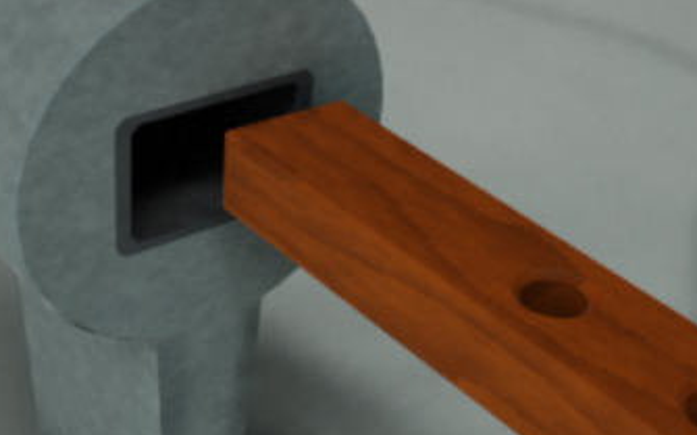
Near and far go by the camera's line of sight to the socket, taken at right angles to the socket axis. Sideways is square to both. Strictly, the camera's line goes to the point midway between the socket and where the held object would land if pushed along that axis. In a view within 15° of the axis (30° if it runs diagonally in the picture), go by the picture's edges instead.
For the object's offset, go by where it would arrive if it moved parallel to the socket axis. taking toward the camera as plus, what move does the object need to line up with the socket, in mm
+2.9 mm

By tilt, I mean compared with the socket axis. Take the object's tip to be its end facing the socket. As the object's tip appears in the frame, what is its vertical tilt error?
Tip tilted down

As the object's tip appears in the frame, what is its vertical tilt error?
Tip tilted down

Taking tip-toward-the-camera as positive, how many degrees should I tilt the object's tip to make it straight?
2 degrees

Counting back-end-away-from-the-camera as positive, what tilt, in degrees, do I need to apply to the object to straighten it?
2 degrees

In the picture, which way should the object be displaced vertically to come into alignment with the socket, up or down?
Down

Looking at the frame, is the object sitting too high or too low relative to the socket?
Too high
